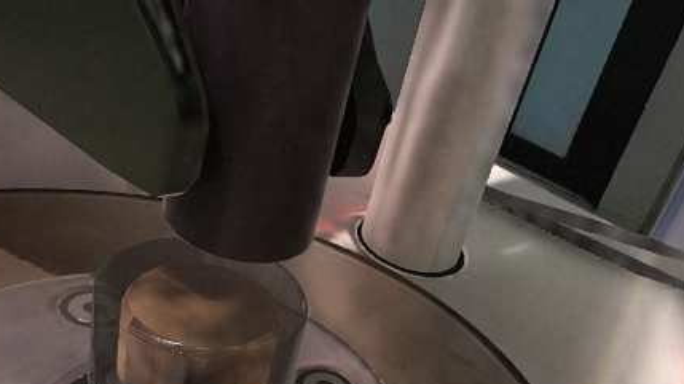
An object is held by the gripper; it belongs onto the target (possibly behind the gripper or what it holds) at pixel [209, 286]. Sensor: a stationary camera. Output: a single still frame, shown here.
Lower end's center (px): [240, 225]

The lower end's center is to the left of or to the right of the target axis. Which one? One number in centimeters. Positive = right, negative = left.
0.25

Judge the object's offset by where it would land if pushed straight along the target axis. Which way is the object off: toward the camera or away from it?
Away from the camera, 6.4 mm.

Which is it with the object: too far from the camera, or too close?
Too far from the camera, 6.4 mm.
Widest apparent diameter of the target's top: 215 px
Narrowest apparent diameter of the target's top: 115 px
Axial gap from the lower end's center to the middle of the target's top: 0.58 cm

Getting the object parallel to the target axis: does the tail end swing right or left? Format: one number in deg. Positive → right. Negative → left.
0
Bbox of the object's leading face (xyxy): [162, 187, 311, 266]
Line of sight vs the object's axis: 58 degrees
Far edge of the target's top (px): [218, 234]

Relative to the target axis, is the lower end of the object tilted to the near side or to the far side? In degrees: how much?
0 degrees

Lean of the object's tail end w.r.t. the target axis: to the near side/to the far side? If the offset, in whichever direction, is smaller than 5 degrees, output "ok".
ok
